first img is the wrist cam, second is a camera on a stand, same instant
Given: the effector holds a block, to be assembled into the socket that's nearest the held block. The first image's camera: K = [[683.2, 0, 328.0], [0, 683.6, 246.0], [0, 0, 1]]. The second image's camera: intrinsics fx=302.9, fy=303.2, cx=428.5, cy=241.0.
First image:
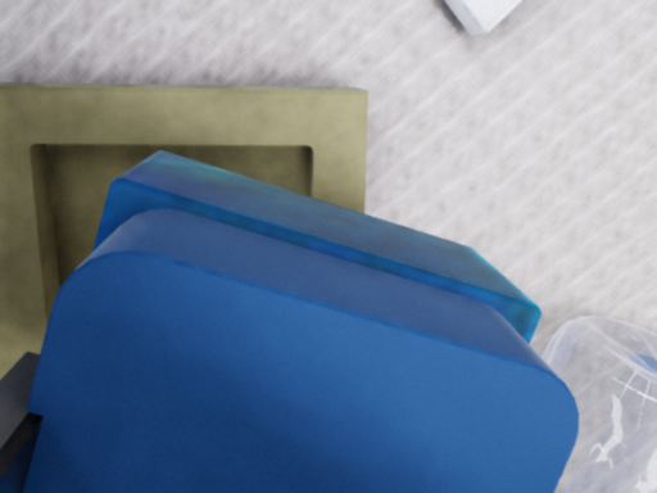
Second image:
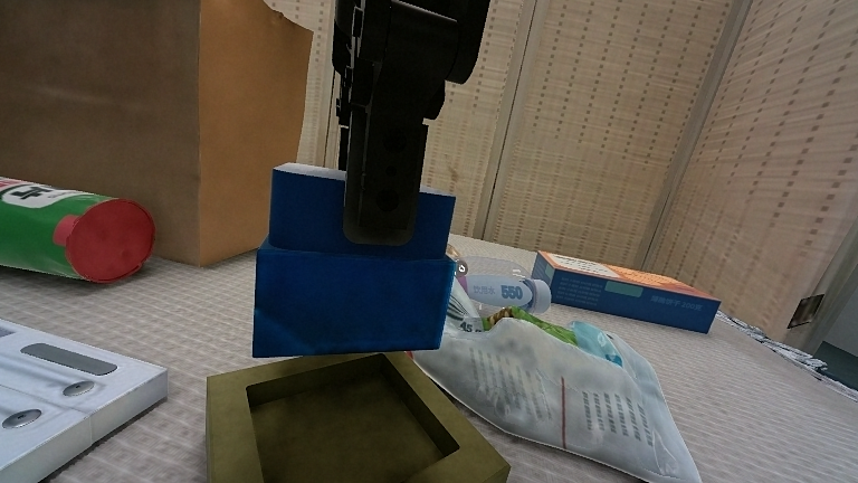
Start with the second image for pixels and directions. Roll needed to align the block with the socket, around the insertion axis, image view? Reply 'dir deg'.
ccw 18

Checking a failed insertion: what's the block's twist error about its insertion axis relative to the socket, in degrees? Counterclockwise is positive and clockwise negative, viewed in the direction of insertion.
-18°

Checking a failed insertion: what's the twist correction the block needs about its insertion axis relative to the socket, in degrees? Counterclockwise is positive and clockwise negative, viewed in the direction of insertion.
18°

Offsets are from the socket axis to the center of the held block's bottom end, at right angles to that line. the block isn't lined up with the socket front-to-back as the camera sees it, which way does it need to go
forward, toward the camera

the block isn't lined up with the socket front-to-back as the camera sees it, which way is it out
back, away from the camera

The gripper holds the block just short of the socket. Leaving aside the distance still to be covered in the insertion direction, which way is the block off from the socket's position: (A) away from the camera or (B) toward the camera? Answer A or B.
A

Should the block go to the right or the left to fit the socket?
It should go to the right.

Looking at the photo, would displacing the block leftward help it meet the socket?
No

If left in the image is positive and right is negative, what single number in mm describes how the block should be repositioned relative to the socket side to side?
-7 mm
